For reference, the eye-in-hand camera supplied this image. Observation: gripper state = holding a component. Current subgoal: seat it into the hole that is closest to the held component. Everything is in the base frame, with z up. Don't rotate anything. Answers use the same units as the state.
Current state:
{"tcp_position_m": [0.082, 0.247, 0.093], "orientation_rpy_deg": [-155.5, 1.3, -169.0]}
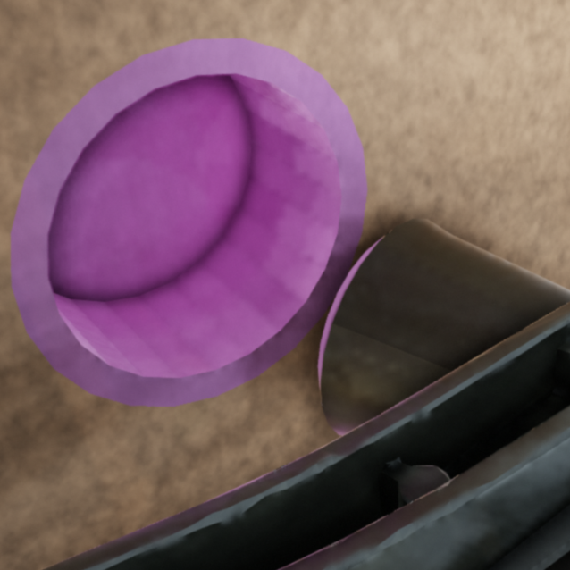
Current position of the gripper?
[0.082, 0.247, 0.093]
